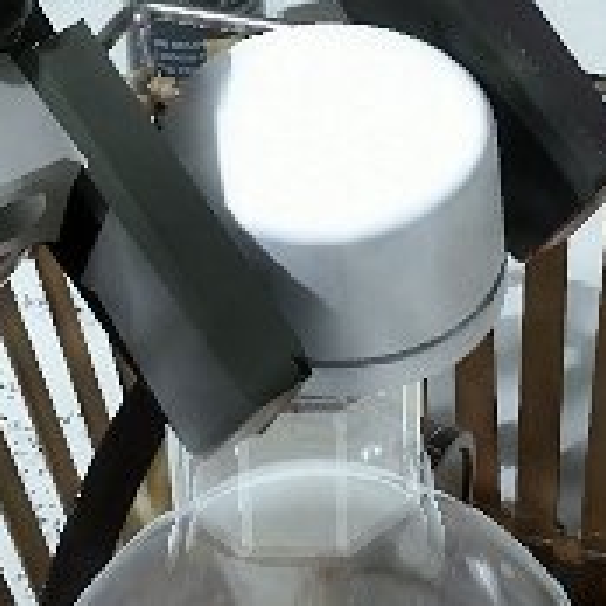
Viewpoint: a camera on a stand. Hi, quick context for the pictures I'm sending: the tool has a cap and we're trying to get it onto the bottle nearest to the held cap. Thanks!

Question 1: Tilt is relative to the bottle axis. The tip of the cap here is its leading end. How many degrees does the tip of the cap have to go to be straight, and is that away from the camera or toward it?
8°, toward the camera

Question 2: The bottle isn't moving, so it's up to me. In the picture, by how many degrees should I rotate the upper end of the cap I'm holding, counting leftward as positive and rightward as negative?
-2°

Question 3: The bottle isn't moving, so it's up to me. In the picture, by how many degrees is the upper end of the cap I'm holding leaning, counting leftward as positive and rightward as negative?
2°

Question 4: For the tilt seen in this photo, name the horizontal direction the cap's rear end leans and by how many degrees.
Left, 2°

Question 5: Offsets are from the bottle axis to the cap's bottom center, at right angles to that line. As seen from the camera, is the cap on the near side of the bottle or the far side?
far

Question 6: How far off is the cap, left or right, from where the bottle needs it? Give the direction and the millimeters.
4.9 mm right
